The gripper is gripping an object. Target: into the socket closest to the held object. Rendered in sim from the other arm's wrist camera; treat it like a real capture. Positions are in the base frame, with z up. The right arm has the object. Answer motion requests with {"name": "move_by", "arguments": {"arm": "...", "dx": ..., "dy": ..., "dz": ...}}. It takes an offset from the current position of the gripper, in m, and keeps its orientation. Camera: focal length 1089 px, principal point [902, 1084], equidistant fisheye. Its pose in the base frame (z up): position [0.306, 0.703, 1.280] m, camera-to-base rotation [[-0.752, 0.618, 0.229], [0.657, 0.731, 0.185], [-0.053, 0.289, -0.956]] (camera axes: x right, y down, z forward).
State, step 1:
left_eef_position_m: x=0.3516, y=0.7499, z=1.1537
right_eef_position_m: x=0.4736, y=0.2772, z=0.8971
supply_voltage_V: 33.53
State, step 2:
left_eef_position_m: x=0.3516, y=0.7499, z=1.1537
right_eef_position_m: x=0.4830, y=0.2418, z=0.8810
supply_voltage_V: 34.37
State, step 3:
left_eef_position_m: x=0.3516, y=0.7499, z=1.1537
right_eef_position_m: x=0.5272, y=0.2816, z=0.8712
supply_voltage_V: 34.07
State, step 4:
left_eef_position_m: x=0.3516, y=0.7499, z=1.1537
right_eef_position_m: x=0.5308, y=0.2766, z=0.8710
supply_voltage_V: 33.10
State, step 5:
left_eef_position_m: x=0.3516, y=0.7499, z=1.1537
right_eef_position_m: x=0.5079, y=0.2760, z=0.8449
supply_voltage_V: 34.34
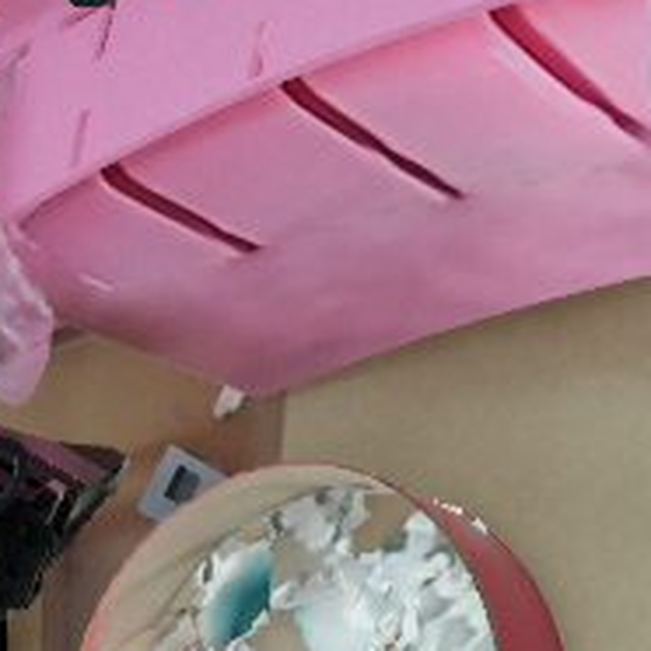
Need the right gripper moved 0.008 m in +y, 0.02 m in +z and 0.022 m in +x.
{"name": "move_by", "arguments": {"arm": "right", "dx": 0.0220, "dy": 0.0080, "dz": 0.0200}}
